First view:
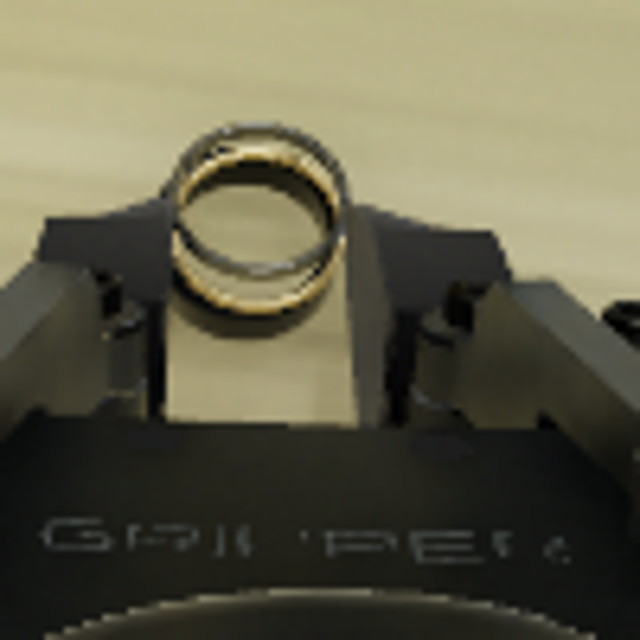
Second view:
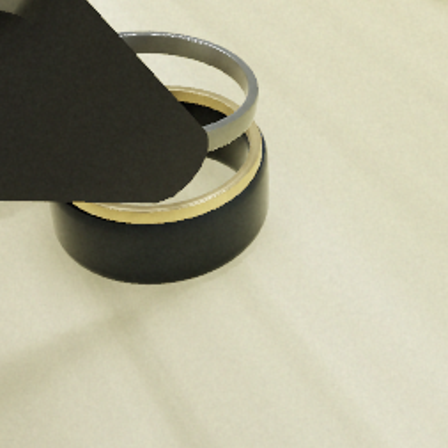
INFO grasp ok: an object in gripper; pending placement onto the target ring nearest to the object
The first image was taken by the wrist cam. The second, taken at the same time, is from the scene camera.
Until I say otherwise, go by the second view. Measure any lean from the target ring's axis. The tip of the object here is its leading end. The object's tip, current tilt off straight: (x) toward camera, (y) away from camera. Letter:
x

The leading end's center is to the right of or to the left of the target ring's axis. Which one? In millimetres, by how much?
0 mm

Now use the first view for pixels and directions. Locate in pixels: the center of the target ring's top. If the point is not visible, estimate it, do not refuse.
(257, 224)

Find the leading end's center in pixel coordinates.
(258, 205)

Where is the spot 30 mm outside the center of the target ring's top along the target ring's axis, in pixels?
(264, 96)

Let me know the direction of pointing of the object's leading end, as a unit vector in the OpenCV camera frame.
[0.03, 0.67, 0.75]

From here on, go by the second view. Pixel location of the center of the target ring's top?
(156, 141)

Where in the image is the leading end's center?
(150, 99)

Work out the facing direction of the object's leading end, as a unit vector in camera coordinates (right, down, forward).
[-0.09, 0.87, 0.48]

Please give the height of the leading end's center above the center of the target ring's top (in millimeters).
5 mm

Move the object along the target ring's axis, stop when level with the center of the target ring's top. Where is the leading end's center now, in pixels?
(155, 141)

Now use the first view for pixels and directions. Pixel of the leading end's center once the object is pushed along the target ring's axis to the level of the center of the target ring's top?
(257, 225)
